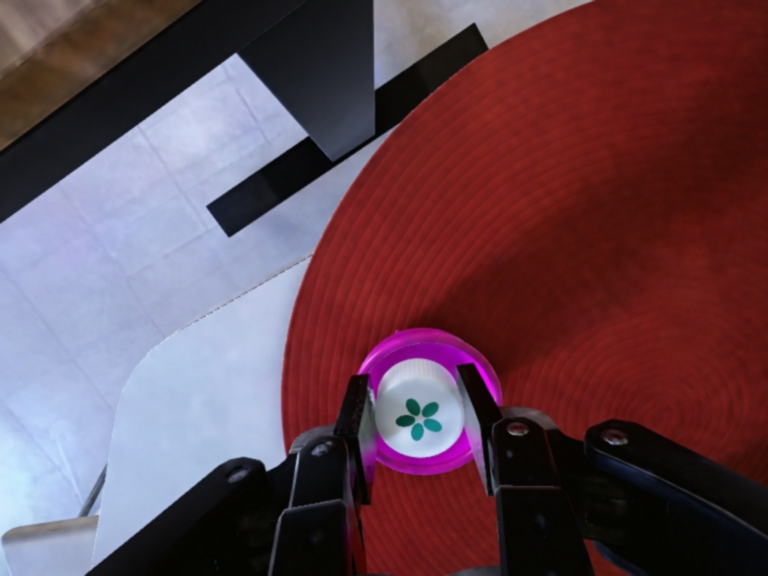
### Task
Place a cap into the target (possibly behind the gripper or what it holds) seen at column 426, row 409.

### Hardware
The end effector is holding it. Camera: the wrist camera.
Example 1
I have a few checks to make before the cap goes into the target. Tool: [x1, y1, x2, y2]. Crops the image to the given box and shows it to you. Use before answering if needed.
[240, 220, 560, 540]
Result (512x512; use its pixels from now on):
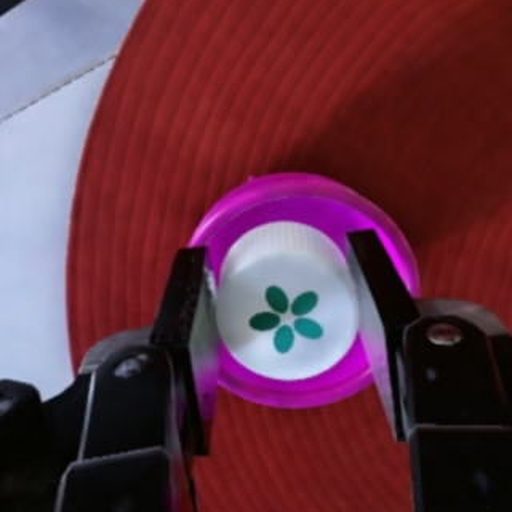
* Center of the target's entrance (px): [298, 302]
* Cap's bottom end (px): [284, 280]
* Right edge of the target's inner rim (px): [407, 277]
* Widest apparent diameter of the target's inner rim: 222 px
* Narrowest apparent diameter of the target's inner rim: 201 px
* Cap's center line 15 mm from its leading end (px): [287, 315]
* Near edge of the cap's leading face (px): [270, 221]
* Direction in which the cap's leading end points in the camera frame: [0.05, -0.20, 0.98]

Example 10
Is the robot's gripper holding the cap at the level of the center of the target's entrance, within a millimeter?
No
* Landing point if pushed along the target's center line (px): [282, 271]

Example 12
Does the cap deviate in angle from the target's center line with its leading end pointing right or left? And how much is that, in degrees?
Right, 4 deg

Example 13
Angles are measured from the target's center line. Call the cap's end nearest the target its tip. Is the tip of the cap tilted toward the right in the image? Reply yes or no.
yes

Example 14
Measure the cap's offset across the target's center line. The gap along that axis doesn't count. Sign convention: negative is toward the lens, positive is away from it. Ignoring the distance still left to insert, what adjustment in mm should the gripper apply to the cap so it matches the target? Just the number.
9.0

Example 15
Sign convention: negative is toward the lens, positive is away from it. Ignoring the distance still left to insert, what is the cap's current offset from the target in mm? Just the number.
-9.0

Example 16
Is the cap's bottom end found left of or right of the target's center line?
Left

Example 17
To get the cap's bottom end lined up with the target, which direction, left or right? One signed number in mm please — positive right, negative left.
2.0
